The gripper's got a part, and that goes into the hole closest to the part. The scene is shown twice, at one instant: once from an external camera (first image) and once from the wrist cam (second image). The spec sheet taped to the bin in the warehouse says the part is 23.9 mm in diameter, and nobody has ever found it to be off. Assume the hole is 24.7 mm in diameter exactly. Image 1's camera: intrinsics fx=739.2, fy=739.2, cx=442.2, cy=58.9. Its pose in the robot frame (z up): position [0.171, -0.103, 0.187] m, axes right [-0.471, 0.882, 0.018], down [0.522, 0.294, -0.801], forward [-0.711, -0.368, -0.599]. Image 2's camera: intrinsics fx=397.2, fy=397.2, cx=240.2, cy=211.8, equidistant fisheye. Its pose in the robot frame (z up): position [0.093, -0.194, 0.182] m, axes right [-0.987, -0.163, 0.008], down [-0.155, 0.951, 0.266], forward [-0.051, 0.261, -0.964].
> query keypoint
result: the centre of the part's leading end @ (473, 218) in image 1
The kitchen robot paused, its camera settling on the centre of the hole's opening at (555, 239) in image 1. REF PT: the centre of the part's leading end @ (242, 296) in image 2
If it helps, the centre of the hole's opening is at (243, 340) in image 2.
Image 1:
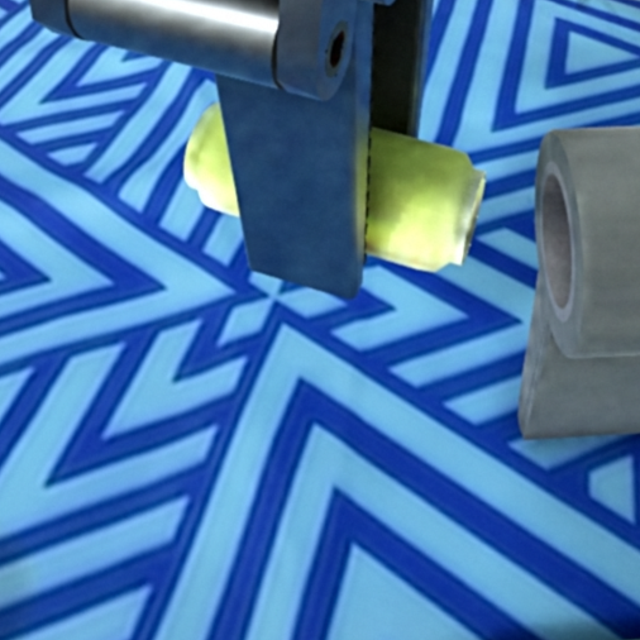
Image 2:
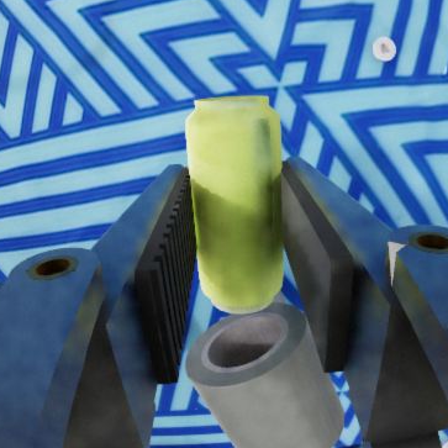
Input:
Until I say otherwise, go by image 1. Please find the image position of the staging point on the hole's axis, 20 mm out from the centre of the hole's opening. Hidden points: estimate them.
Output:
(449, 244)

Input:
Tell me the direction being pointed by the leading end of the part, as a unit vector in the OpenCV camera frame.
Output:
[0.96, 0.23, -0.17]

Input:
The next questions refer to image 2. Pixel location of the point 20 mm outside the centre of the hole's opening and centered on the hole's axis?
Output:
(217, 288)

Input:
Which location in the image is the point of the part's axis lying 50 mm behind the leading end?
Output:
(232, 122)

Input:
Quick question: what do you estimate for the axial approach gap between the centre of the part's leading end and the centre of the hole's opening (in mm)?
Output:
15 mm

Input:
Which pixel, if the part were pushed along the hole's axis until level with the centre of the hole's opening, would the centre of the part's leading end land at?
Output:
(261, 335)

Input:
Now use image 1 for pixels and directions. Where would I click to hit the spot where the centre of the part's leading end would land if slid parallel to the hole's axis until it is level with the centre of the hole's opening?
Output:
(550, 214)

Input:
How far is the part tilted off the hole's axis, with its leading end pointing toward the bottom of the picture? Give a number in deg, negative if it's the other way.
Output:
+18

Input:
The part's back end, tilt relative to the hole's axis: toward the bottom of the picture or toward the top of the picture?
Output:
up

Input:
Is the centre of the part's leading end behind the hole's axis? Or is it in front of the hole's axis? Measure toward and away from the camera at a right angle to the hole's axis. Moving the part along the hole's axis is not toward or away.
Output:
behind

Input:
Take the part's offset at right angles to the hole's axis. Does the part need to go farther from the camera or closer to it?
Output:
Closer to the camera, by 3 mm.

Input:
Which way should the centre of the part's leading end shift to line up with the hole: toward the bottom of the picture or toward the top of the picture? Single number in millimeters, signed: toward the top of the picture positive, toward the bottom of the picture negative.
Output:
-5

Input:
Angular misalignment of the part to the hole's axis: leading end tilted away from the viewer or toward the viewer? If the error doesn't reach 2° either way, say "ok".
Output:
toward

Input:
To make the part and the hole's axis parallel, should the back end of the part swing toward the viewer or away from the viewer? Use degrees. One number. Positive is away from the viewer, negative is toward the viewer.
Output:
-10

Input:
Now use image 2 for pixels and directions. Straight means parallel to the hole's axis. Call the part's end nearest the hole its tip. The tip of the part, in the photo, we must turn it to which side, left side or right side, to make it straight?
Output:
right

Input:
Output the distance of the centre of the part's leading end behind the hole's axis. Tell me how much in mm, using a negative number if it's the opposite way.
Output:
-2

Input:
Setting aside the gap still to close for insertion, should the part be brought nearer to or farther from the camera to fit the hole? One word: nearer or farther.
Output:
farther
